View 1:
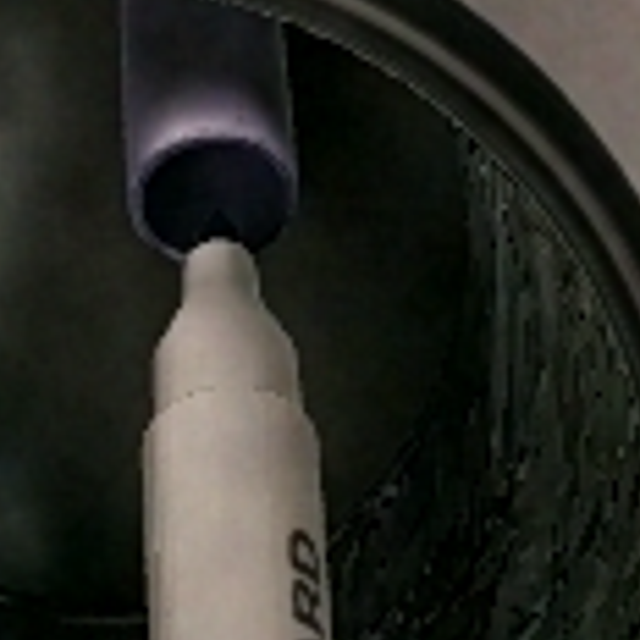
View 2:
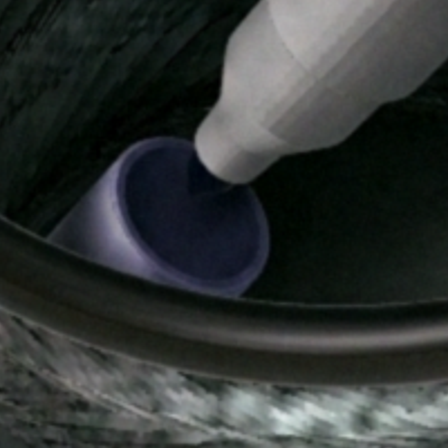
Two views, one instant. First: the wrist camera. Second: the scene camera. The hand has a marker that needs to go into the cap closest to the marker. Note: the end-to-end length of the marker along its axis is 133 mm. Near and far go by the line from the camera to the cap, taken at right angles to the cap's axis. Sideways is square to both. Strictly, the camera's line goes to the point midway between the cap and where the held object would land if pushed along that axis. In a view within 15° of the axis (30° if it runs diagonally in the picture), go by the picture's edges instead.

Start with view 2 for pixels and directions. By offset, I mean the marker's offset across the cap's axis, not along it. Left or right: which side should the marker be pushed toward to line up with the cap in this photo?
right
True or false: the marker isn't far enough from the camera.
True
